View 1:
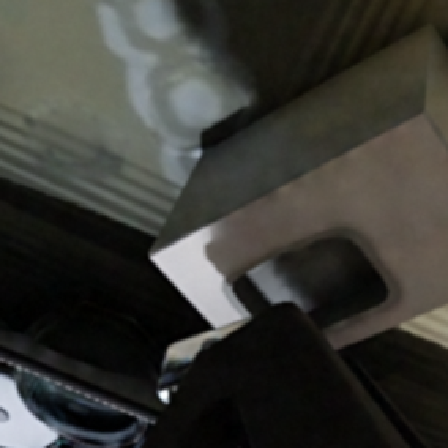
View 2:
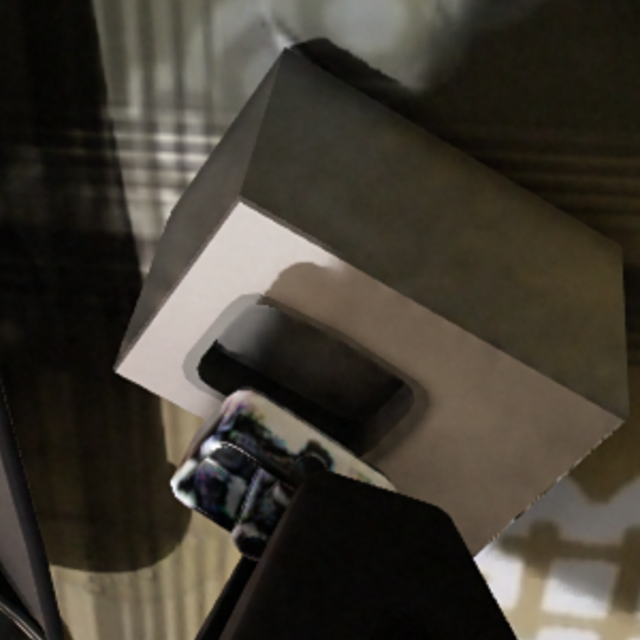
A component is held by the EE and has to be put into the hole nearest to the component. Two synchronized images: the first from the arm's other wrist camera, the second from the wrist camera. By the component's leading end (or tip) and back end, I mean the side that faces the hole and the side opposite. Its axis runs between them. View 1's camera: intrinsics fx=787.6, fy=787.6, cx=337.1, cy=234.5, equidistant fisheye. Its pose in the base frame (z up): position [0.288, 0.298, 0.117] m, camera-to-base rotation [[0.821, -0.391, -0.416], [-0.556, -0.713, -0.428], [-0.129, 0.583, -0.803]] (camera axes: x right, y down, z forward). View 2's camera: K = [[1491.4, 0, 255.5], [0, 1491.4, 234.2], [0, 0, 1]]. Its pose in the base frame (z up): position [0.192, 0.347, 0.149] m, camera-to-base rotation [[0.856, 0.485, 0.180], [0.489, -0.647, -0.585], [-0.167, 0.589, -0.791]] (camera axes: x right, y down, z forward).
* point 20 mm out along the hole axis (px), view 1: [283, 389]
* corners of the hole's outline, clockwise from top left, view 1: [220, 283], [341, 224], [397, 297], [278, 347]
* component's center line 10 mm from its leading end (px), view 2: [268, 537]
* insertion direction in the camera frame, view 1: [0.13, -0.58, 0.80]
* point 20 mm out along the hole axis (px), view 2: [278, 520]
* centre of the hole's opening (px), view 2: [306, 382]
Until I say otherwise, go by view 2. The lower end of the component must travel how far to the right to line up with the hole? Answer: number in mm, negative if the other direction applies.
-0.6
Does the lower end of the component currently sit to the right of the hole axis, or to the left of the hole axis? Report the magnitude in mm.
0.6 mm right
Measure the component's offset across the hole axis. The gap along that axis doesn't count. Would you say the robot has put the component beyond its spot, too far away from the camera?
No
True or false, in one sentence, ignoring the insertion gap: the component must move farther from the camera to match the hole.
True, it must move farther from the camera.
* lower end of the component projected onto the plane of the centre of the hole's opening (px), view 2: [322, 336]
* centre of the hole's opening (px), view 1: [307, 290]
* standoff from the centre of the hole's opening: 18.5 mm
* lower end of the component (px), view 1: [242, 353]
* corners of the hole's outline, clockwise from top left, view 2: [253, 291], [429, 390], [356, 467], [187, 375]
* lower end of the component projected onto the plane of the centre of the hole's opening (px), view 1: [270, 264]
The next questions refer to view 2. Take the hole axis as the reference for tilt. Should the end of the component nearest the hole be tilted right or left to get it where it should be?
left
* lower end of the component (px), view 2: [296, 462]
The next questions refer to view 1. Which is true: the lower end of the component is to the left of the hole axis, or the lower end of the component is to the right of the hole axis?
left
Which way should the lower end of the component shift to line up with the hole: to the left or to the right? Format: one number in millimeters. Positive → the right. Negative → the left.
6.3
